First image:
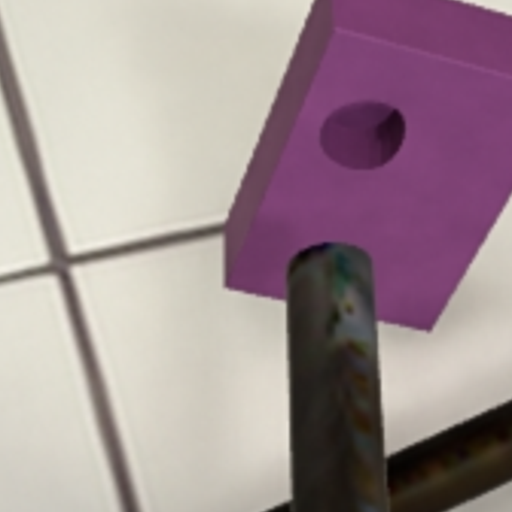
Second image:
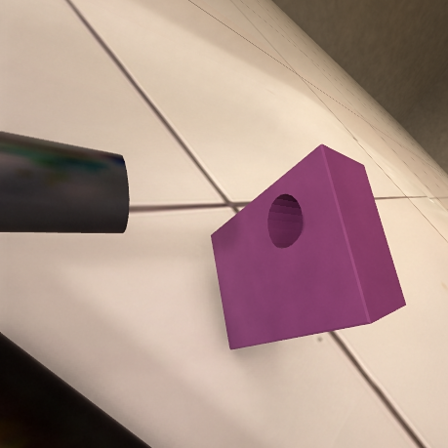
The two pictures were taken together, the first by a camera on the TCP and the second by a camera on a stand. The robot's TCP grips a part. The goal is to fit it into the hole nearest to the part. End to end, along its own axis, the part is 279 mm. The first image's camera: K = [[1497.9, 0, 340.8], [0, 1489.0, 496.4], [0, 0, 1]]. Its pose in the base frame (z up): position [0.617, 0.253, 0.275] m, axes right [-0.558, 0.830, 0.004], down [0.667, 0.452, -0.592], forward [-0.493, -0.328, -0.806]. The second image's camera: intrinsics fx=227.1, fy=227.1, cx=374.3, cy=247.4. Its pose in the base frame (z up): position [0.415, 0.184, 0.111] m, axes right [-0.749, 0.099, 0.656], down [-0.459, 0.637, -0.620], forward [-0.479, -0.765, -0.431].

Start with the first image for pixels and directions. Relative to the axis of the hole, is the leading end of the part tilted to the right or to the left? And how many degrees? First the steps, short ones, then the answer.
Leading end at (331, 272)
30 mm back along its center line: (336, 390)
If it were straight, that would be at (338, 384)
The difference has a component of 2.2 px to the left
At about 5.25 px/mm, that's 2.2 / 5.25 = 0.4 mm
Its back end leans asin(0.4 / 30) = 1° that way, so its leading end points to the right
Answer: right, 1°
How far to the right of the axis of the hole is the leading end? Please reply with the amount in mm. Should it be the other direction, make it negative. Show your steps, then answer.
Leading end at (331, 272), hole at (364, 135)
Gap along the axis ≈ 35.4 mm
Pushed straight in, it lands at (323, 155)
Its miss has a component of 41.8 px to the left
Scale that way ≈ 4.67 px/mm
Offset = 41.8 / 4.67 = 9.0 mm
Answer: -9.0
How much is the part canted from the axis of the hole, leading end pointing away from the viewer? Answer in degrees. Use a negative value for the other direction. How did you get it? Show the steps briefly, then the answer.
Leading end at (331, 272)
30 mm back along its center line: (336, 390)
If it were straight, that would be at (338, 384)
The difference has a component of 5.5 px away from the viewer
At about 3.4 px/mm, that's 5.5 / 3.4 = 1.6 mm
Its back end leans asin(1.6 / 30) = 3° that way, so its leading end points toward the viewer
Answer: -3
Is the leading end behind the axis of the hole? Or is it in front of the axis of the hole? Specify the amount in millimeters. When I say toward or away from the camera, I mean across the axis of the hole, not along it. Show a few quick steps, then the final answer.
The first image: leading end at (331, 272), hole at (364, 135)
The second image: leading end at (122, 195), hole at (284, 222)
Let g be the gap along the axis, d the offset away from the first image's camera, and s the offset to the right in the first image
s ≈ -9.0 mm
In the first image it looks 26.2 mm out along the axis: 0.65 g + 0.76 d + 0.02 s = 26.2
In the second image it looks -2.5 mm across the axis (down is positive): 0.75 d + 0.66 s = -2.5
Solving: g = 35.2 mm, d = 4.6 mm
Answer: behind, 4.6 mm
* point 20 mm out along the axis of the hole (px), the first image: (369, 199)
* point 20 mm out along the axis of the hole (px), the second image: (217, 215)
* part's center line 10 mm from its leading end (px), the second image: (44, 187)
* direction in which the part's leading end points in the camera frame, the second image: [0.58, -0.04, 0.81]
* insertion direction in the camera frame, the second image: [0.54, -0.01, 0.84]
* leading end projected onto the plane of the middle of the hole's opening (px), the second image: (267, 213)
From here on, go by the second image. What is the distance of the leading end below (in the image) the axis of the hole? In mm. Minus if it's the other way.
-2.3
